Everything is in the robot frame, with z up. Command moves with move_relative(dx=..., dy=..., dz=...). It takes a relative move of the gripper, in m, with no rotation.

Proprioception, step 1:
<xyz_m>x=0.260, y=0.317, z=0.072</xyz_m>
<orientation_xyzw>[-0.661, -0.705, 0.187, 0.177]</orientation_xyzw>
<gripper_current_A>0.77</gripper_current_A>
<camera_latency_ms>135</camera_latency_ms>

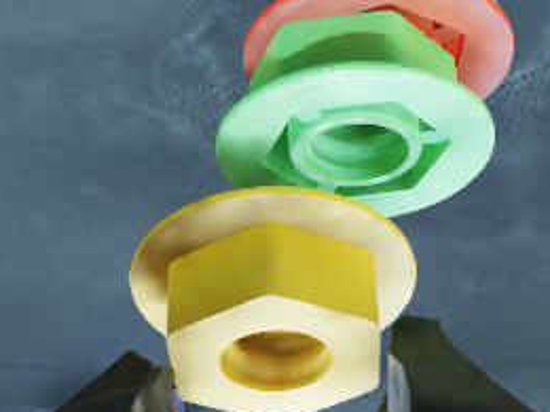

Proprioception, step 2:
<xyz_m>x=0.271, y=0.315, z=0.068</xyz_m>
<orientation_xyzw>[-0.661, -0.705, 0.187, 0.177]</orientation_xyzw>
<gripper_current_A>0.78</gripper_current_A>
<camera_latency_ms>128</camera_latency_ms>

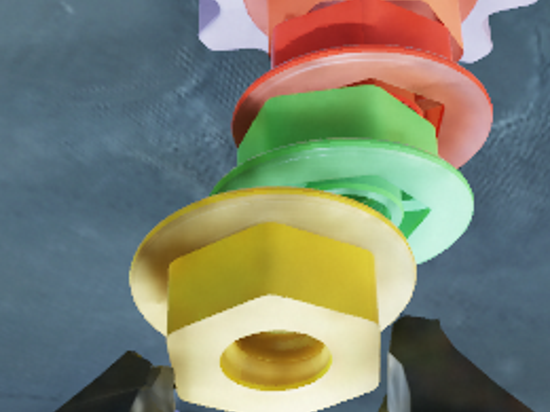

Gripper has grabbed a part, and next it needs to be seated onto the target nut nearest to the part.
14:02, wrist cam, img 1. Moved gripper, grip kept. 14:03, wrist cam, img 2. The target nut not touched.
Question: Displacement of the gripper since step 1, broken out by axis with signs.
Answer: x=0.011, y=-0.002, z=-0.004
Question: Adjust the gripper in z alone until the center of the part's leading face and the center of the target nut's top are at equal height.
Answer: move_relative(dx=0.000, dy=0.000, dz=-0.009)
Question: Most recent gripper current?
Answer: 0.78 A
